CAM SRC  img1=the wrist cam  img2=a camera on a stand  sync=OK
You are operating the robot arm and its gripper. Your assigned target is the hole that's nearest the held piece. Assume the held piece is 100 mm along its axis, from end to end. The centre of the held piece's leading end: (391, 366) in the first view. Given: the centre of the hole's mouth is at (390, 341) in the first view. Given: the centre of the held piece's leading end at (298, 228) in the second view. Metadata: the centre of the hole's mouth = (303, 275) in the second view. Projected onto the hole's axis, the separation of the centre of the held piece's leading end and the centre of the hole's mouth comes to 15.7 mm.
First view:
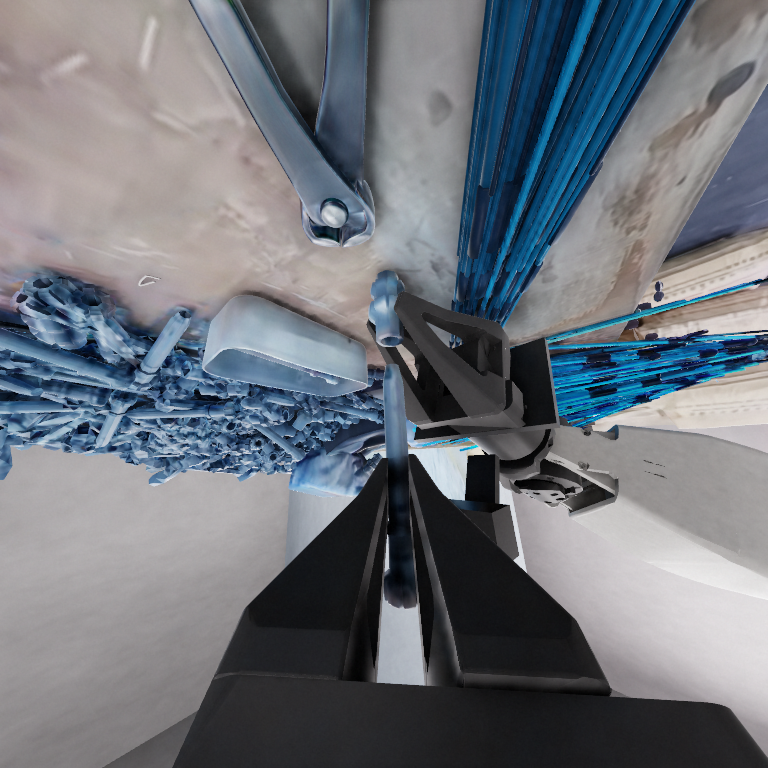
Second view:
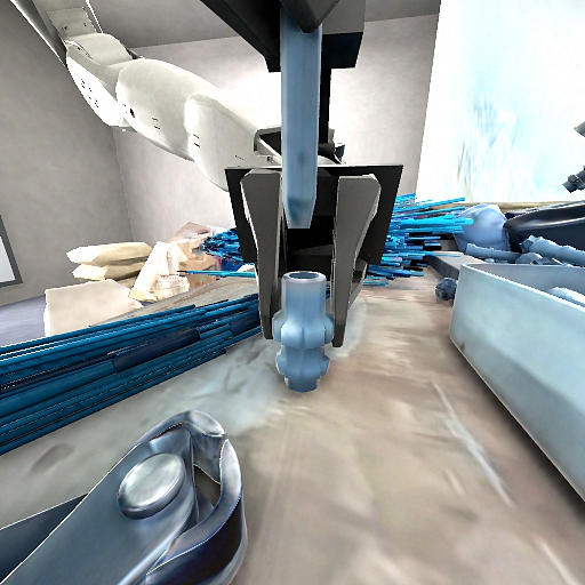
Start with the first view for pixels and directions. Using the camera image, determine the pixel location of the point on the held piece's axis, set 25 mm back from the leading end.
(394, 413)

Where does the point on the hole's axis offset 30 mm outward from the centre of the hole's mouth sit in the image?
(393, 393)

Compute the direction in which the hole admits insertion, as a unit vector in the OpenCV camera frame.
[-0.05, -0.95, 0.30]

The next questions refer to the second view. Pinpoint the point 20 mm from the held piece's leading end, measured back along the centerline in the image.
(299, 157)

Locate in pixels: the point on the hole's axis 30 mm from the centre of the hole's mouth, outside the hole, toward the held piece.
(304, 179)

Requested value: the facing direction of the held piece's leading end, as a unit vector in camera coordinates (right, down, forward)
[-0.01, 0.96, 0.27]

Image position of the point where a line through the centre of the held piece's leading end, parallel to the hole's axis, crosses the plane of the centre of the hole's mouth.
(298, 276)

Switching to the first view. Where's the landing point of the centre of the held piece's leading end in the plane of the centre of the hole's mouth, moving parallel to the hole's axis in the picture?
(390, 339)

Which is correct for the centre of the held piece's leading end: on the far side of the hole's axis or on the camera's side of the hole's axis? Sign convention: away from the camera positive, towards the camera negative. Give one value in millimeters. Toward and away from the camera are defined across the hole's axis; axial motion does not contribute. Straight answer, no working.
-2.4
